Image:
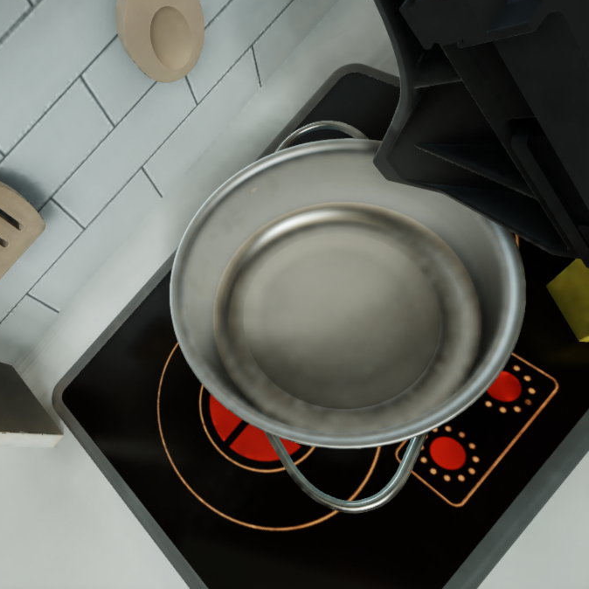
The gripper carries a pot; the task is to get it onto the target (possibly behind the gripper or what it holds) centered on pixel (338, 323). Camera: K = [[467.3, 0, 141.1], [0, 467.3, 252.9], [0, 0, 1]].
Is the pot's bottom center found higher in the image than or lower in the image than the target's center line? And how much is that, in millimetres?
0 mm

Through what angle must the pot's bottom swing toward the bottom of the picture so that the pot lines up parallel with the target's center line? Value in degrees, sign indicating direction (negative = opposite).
-2

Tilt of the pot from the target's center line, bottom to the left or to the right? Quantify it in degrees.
Right, 3 degrees

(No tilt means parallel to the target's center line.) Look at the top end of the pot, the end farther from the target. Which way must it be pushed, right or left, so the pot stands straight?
Right
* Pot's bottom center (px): [333, 315]
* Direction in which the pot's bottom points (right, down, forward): [0.43, 0.41, 0.81]
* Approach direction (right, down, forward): [0.37, 0.38, 0.85]
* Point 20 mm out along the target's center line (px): [338, 312]

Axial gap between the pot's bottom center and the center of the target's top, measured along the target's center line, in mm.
Hard to tell when looking along the axis: about 10 to 36 mm. A side view would help.
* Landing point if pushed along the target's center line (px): [333, 324]
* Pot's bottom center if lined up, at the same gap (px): [338, 314]
